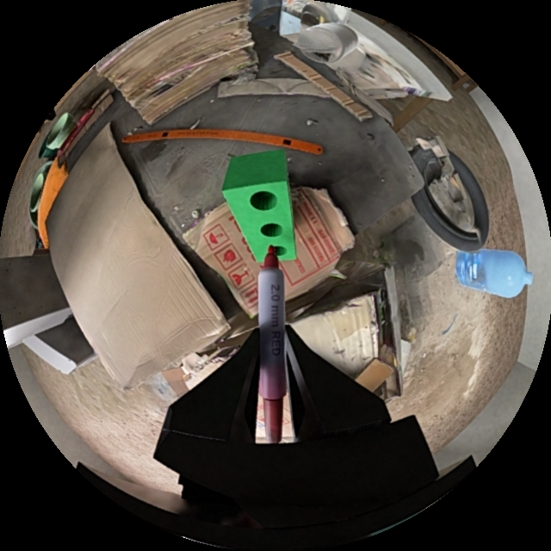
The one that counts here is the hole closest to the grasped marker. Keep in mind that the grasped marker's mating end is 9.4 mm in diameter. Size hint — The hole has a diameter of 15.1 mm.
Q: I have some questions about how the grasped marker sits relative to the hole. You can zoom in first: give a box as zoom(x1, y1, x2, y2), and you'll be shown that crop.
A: zoom(240, 190, 340, 290)
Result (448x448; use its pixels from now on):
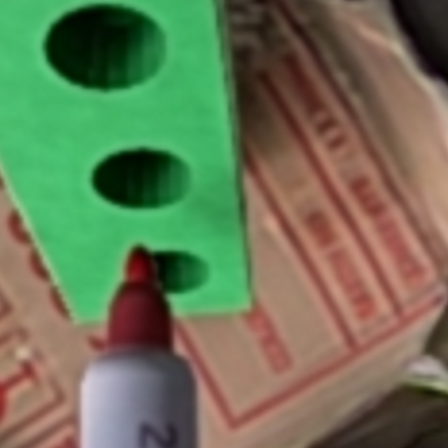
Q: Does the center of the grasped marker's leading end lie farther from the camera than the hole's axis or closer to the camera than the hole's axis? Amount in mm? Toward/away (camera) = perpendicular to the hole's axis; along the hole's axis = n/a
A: 1.9 mm farther
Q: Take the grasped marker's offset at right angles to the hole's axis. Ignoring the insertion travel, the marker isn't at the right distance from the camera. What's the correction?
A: Bring it closer to the camera.
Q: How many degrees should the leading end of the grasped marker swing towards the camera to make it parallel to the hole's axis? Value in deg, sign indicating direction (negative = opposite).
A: -15
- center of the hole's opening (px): (142, 180)
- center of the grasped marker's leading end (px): (139, 244)
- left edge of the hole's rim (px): (90, 180)
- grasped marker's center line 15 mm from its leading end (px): (140, 347)
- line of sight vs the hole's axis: 53 degrees
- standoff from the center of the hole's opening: 10.0 mm
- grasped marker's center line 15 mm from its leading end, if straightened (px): (138, 338)
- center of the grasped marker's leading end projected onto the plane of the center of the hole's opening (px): (139, 188)
